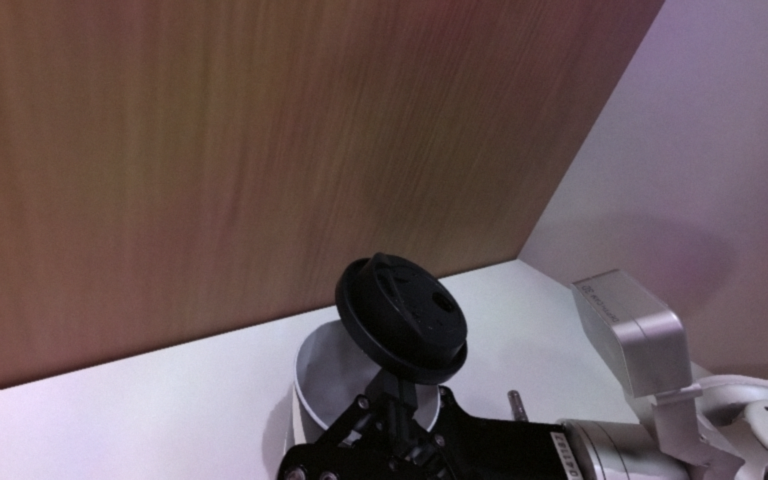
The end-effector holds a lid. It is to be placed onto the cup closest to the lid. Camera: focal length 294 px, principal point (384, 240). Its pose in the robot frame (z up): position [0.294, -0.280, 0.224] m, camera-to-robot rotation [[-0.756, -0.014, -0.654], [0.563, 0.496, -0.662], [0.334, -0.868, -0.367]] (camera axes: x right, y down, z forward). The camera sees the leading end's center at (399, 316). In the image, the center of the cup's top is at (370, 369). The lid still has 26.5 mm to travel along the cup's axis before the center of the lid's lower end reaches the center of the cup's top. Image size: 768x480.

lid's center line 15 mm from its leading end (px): (413, 300)

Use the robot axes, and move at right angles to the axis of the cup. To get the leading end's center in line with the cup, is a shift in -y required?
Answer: no

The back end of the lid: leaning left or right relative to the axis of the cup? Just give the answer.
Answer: right

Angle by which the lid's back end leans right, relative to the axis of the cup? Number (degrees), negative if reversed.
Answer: 12

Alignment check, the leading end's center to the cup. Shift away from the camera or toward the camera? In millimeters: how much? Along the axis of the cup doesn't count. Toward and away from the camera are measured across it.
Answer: 23.3 mm toward
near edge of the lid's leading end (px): (378, 365)

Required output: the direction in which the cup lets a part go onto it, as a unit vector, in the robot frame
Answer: [0.00, 0.00, -1.00]
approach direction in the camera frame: [-0.33, 0.87, 0.37]
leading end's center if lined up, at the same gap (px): (385, 336)
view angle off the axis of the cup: 46 degrees
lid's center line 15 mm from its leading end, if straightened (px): (408, 297)
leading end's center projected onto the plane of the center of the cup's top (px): (385, 347)
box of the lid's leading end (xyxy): [334, 266, 459, 385]

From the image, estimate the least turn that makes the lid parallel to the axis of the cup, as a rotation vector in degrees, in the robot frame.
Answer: [10, 7, 0]
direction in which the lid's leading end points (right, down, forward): [-0.51, 0.76, 0.40]

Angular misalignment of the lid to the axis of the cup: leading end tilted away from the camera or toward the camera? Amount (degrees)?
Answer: 1 degree away

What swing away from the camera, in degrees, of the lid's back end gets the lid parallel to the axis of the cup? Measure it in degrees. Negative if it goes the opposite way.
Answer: 1
